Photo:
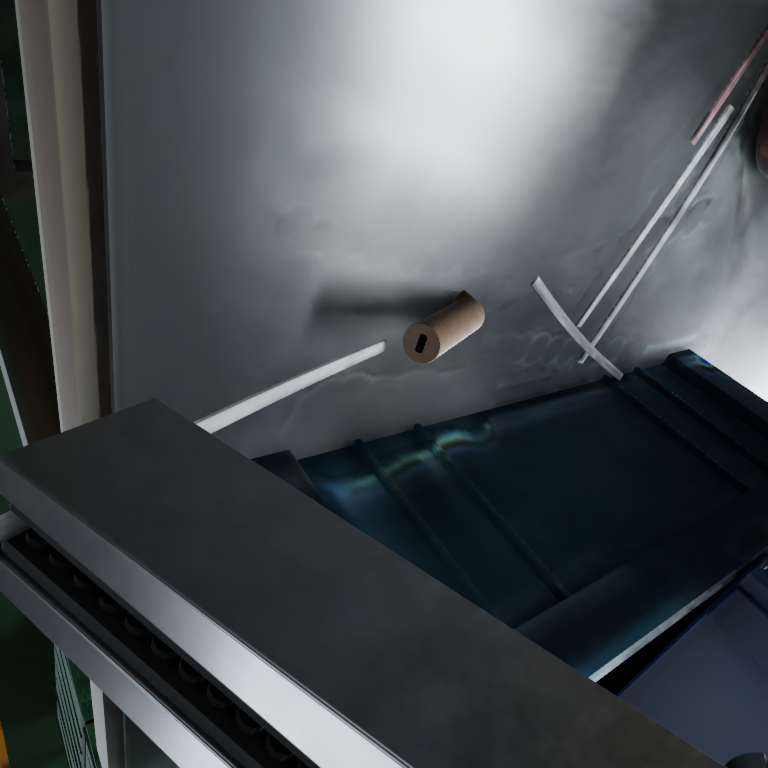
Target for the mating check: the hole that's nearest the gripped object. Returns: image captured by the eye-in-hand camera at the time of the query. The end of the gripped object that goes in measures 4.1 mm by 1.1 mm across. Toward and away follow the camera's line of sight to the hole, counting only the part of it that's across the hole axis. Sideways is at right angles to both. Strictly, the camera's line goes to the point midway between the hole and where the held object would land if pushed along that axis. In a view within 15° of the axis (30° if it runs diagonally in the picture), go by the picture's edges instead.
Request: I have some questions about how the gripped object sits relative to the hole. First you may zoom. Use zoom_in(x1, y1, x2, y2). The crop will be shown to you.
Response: zoom_in(310, 280, 450, 420)
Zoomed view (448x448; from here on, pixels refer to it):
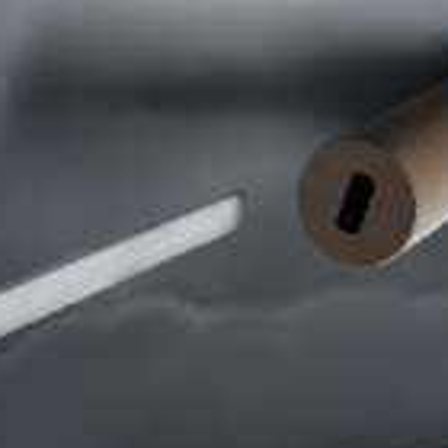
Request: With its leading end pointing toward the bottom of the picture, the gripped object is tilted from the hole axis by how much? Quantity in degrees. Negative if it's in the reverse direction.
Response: +1
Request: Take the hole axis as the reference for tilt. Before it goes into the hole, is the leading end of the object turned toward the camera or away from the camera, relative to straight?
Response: away
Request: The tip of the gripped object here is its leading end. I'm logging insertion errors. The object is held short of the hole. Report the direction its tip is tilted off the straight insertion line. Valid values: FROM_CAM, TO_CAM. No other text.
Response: FROM_CAM
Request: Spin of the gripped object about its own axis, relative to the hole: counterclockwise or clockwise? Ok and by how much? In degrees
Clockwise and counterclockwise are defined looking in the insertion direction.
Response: Counterclockwise, 2°
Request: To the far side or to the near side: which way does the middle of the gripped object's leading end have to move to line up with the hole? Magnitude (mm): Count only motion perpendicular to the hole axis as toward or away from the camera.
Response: Near side, 8.8 mm
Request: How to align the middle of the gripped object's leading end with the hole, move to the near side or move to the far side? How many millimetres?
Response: Near side, 8.8 mm
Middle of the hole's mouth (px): (355, 203)
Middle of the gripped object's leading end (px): (235, 209)
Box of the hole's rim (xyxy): [335, 172, 374, 234]
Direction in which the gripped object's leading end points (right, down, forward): [0.40, -0.25, 0.88]
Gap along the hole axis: 1.2 mm
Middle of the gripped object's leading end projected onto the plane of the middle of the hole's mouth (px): (242, 205)
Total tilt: 4°
